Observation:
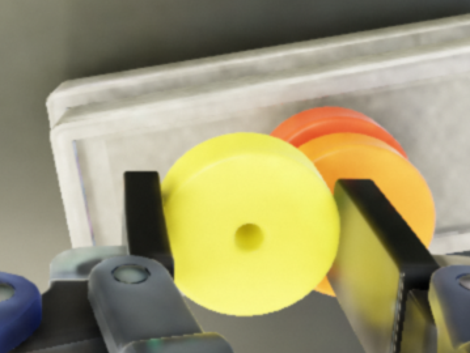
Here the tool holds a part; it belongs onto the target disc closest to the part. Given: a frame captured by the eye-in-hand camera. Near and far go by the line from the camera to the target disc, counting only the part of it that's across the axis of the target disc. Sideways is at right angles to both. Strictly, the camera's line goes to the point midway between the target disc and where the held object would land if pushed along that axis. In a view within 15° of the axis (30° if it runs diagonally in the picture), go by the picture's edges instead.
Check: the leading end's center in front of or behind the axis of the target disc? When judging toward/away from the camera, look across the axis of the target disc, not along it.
in front

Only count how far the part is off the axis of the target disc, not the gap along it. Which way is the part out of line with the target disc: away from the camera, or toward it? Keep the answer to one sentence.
It is out of line toward the camera.

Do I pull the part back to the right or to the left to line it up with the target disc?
right

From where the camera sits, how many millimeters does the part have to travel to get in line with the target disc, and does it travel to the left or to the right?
18.8 mm, to the right

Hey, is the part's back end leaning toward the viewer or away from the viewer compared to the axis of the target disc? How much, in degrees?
away, 5.6 deg

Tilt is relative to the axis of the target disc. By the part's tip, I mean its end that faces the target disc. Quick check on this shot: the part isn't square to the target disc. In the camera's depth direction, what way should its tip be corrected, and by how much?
Away from the camera, 5.6°
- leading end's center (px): (240, 211)
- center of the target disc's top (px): (354, 224)
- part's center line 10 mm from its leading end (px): (248, 234)
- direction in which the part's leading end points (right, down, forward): [0.01, -0.31, 0.95]
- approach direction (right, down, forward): [0.04, -0.22, 0.98]

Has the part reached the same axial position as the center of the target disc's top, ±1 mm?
no
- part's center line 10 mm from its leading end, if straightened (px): (247, 229)
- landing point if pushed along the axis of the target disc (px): (234, 195)
